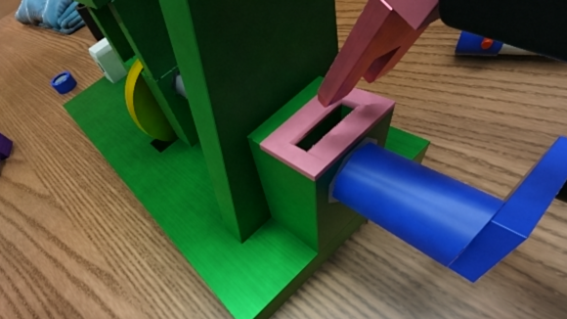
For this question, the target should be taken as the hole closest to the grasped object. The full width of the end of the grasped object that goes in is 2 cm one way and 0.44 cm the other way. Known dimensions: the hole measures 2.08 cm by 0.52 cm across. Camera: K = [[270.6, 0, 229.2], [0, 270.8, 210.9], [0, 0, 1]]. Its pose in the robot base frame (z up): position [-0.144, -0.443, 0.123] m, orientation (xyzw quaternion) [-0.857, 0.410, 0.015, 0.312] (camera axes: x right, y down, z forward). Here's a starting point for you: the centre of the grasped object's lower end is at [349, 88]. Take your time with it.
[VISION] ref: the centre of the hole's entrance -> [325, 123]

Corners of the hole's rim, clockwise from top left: [291, 142], [341, 97], [359, 104], [307, 150]
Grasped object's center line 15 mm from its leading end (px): [391, 29]
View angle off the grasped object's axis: 50°
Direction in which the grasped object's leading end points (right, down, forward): [-0.10, 0.31, 0.95]
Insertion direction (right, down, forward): [0.28, 0.52, 0.80]
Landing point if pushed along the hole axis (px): [346, 123]
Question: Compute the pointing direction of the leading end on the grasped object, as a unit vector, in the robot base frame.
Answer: [-0.07, 0.44, -0.89]
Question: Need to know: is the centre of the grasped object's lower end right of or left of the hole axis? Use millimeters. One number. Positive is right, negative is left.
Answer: 5
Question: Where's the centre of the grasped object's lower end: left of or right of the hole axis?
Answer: Right
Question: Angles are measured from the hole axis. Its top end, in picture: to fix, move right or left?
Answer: left
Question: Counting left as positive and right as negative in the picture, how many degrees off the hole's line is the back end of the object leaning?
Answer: -25°
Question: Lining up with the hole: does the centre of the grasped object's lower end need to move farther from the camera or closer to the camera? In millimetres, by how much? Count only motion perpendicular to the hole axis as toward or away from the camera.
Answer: Farther, 1 mm
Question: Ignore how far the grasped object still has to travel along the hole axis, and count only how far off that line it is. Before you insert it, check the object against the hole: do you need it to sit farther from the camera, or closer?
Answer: Farther
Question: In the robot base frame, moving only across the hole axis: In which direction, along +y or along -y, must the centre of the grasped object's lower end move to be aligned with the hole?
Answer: +y
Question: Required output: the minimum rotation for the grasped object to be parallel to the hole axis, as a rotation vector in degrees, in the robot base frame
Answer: [-26, -4, 0]
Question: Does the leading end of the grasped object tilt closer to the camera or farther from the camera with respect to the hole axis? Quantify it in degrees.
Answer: Farther, 11°
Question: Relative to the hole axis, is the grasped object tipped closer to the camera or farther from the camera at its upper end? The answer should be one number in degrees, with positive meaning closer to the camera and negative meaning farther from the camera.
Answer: 11
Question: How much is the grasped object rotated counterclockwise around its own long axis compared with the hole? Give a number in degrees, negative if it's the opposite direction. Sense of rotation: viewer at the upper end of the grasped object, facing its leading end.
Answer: -7
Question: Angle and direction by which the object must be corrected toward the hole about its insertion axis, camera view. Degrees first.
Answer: 7° counterclockwise
